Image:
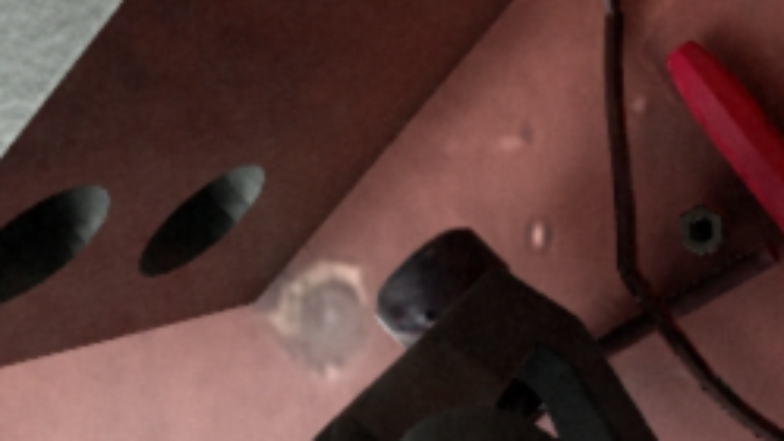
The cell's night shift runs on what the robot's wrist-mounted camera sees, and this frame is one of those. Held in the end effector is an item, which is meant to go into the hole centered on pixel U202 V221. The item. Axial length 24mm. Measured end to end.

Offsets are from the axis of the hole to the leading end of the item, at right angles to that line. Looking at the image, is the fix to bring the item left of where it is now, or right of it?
The fix is to bring it left.
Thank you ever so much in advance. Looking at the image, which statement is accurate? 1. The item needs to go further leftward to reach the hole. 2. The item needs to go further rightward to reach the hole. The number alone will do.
1
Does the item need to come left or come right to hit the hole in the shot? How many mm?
Left, 16.1 mm
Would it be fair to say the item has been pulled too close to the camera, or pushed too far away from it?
pushed
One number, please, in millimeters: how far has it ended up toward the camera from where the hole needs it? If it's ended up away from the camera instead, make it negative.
-10.3 mm
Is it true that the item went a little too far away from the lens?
Yes
